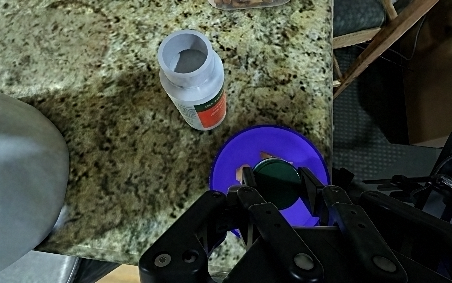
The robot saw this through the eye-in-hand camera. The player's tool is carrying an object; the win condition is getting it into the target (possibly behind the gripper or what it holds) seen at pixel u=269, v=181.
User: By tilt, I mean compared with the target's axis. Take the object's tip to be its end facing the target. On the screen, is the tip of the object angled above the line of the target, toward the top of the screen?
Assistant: Yes

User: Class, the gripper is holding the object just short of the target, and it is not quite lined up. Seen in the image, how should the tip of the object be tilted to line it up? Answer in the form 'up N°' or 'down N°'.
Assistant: down 17°

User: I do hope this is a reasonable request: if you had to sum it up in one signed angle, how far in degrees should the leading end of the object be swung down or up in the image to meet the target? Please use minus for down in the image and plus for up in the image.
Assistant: -17°

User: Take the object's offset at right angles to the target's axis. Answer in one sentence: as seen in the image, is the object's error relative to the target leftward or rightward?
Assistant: Its error is leftward.

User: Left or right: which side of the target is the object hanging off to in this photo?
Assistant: left

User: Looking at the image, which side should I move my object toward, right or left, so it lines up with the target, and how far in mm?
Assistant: Right, 1.8 mm
